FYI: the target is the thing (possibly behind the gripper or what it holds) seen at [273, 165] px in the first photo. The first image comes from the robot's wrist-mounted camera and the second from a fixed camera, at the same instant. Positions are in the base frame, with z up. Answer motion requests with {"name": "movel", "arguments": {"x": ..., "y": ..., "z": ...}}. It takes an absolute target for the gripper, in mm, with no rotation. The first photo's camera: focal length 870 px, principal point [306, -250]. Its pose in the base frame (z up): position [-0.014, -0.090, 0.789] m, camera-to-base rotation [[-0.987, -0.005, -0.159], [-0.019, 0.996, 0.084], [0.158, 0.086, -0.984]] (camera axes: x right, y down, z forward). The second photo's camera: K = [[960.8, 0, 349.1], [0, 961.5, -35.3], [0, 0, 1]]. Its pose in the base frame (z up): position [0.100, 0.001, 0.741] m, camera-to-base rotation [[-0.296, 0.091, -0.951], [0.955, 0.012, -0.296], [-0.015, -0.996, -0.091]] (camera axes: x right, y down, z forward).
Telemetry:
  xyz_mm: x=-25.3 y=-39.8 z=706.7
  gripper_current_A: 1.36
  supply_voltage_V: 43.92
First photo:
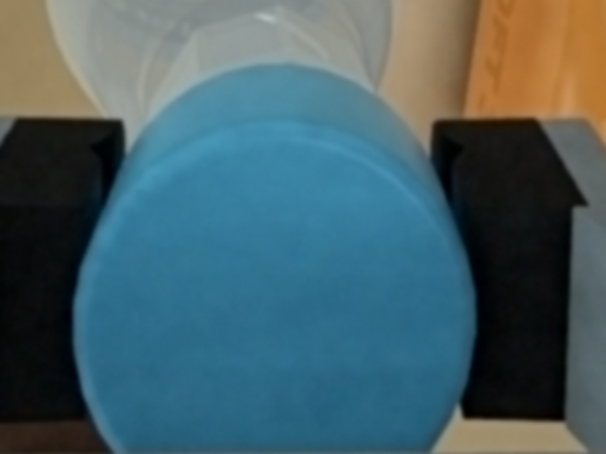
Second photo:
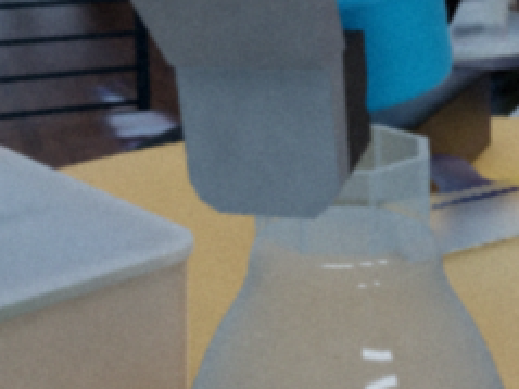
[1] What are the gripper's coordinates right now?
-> x=-25.3 y=-39.8 z=706.7
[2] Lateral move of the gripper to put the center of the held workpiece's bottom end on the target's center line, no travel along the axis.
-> {"name": "movel", "arguments": {"x": -26.1, "y": -40.2, "z": 706.7}}
